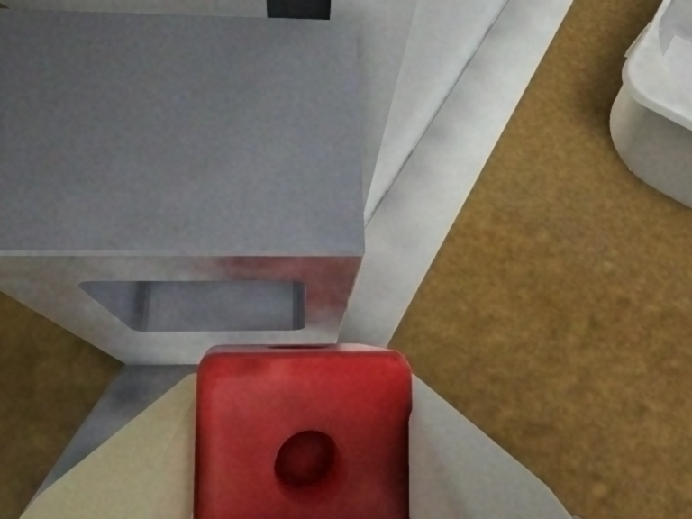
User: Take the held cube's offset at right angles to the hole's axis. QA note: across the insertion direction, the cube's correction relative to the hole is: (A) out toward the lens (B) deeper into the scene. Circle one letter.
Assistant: A
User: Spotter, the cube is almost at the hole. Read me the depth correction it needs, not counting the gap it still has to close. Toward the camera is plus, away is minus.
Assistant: +2 mm
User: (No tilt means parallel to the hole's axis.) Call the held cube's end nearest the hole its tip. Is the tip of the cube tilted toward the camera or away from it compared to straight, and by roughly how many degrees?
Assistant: Toward the camera, 14°
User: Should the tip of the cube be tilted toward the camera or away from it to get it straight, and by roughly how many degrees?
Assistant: Away from the camera, 14°
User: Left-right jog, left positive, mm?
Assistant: 16 mm
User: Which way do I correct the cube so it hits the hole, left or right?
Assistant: left
